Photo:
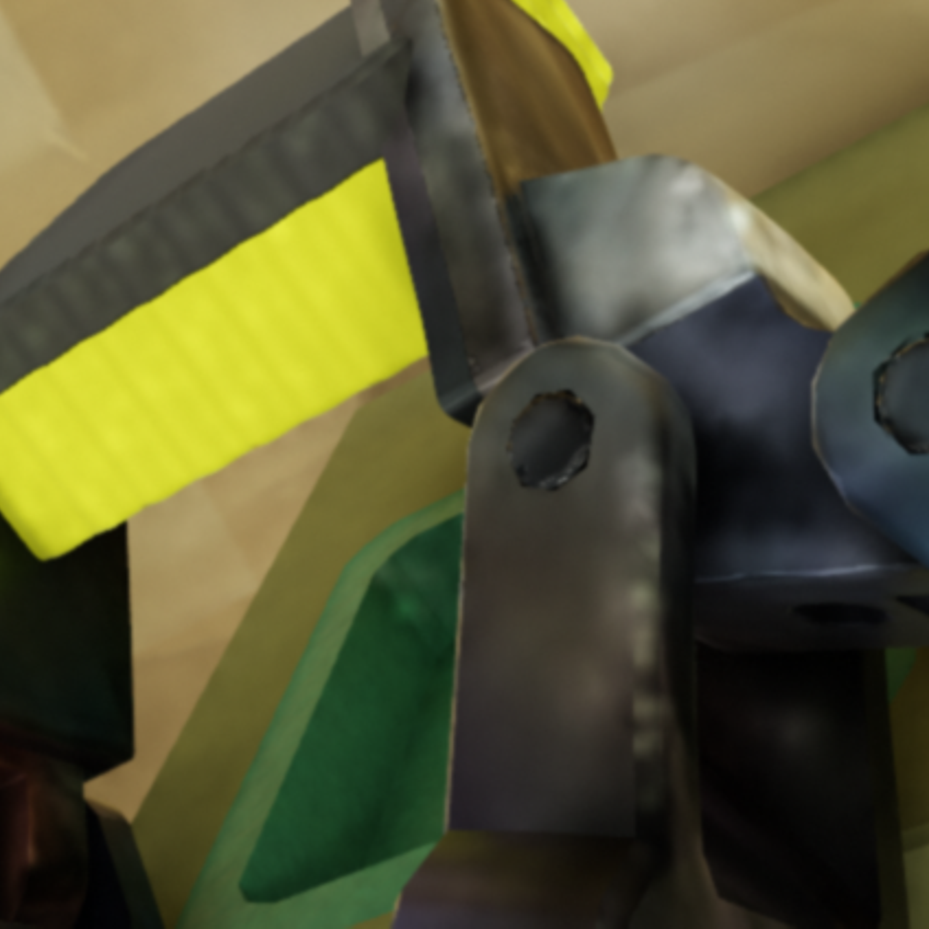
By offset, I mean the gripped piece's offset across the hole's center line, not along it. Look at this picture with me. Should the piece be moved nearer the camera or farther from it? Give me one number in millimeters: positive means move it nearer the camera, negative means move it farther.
+2.7 mm
